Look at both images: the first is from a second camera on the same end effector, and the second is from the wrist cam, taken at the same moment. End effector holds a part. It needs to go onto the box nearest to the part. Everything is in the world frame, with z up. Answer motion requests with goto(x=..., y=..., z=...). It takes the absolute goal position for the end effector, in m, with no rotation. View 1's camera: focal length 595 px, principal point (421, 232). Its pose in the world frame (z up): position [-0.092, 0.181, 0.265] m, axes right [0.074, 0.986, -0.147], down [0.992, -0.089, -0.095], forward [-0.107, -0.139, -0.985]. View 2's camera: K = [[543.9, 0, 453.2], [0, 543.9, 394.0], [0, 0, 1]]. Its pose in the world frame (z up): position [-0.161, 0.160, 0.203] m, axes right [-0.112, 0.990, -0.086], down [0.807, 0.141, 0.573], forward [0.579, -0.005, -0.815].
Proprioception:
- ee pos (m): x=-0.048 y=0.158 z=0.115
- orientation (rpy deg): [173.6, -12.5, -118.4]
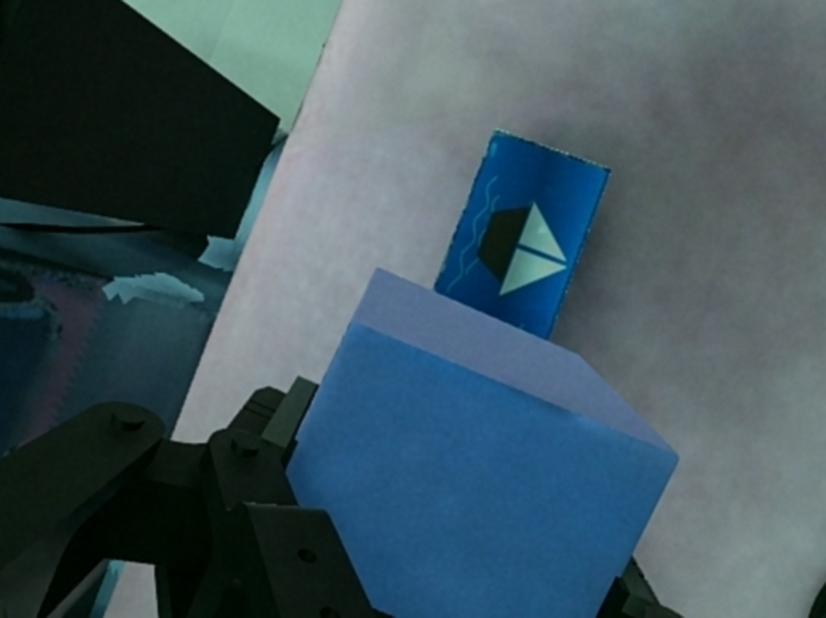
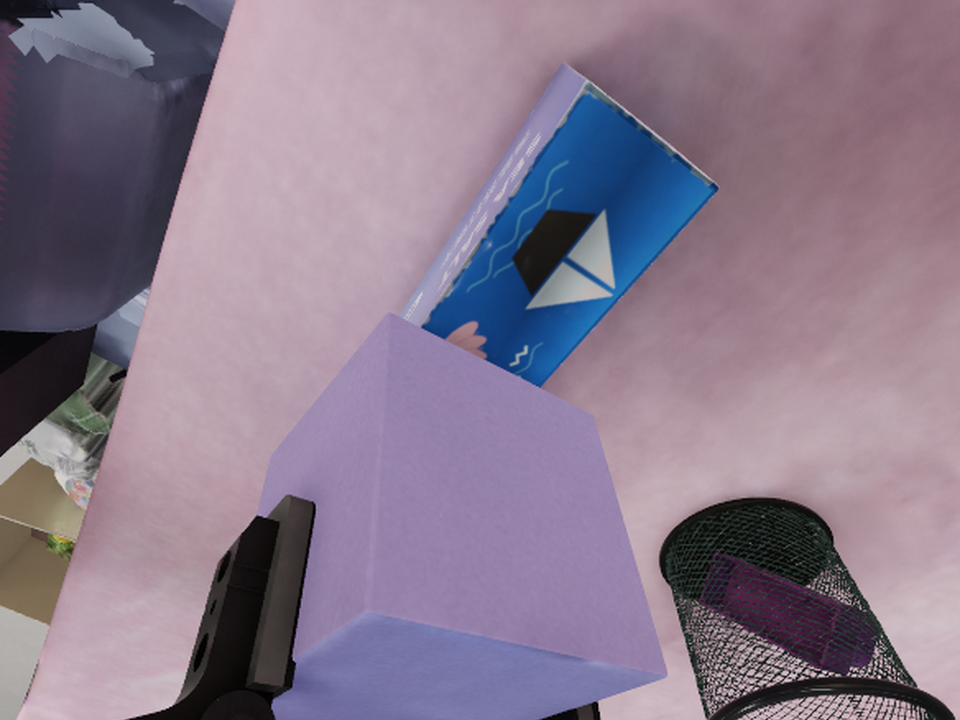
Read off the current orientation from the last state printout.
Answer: [173.6, -12.5, -118.4]
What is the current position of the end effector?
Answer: x=-0.048 y=0.158 z=0.115
